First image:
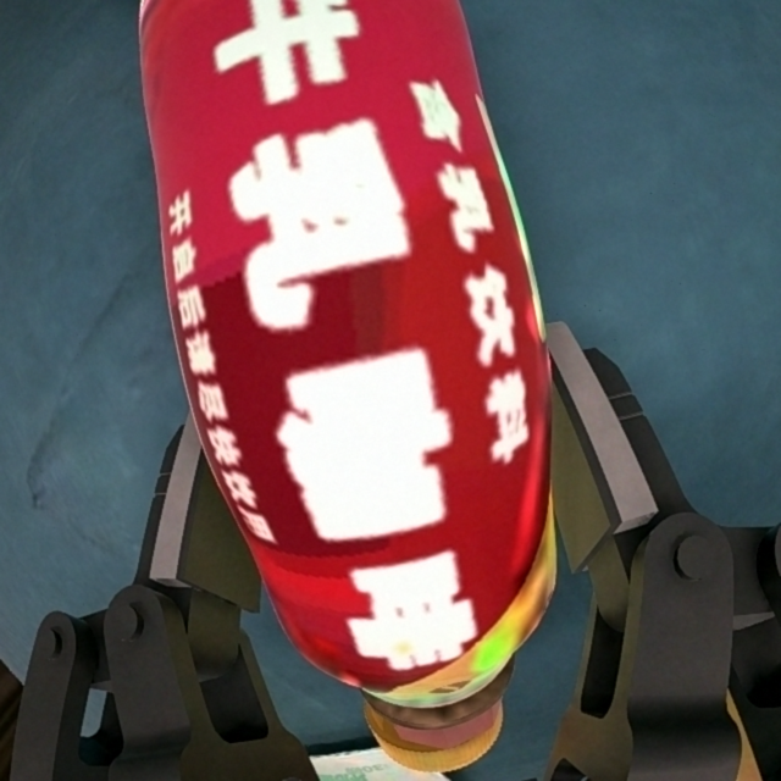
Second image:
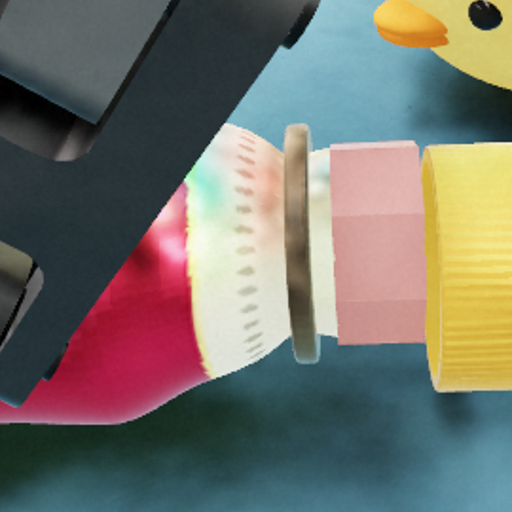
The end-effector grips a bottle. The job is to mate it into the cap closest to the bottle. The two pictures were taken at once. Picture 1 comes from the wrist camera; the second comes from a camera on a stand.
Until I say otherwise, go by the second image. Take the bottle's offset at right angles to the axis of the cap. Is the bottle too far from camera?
Yes

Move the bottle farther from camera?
No

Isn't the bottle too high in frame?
Yes

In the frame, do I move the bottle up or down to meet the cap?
down
